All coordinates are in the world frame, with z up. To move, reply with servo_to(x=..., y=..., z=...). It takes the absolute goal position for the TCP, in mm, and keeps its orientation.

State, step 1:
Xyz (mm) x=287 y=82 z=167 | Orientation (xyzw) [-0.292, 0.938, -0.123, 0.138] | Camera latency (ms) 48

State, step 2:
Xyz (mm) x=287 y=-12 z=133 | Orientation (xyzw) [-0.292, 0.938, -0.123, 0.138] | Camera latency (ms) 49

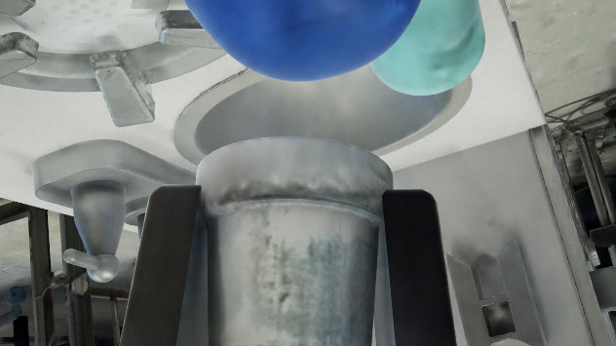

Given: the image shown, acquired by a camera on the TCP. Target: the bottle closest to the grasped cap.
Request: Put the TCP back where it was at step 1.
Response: servo_to(x=287, y=82, z=167)
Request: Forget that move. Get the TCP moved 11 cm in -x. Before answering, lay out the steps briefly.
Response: Now at x=287 y=-12 z=133
Move by x=-110 y=0 z=0
x: 287 - 110 = 177
y: -12 + 0 = -12
z: 133 + 0 = 133
Answer: servo_to(x=177, y=-12, z=133)
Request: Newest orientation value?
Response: [-0.292, 0.938, -0.123, 0.138]
